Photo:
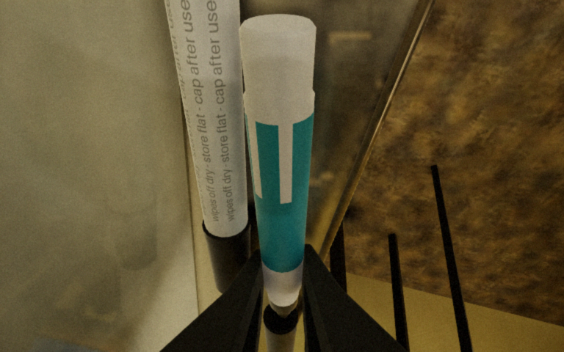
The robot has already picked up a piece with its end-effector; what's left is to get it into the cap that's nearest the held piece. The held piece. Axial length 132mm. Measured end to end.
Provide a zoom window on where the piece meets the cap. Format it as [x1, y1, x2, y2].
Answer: [220, 250, 320, 350]
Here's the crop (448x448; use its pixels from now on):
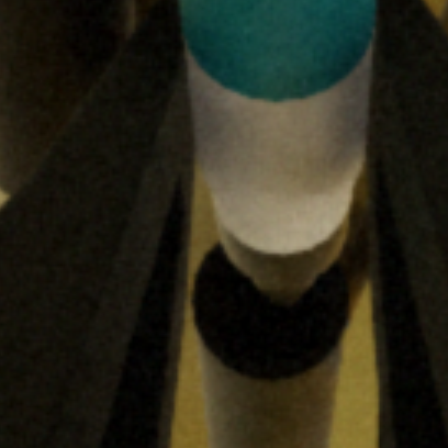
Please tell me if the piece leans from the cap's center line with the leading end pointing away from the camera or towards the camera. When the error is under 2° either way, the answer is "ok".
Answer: Away
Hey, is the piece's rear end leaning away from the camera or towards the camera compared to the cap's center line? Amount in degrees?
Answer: 4.3° towards
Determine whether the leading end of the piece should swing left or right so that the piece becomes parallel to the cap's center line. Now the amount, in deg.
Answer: 1.2° left
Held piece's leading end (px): (284, 295)
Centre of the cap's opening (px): (270, 296)
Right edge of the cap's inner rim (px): (334, 298)
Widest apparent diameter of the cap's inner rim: 129 px
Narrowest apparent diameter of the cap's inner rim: 127 px
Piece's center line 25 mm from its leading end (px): (282, 191)
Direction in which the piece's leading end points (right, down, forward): [0.01, 0.74, 0.67]
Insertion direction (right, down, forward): [-0.01, 0.79, 0.61]
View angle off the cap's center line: 25.6°
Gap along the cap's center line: 1.2 mm
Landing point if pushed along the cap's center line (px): (284, 301)
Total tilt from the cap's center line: 4.4°
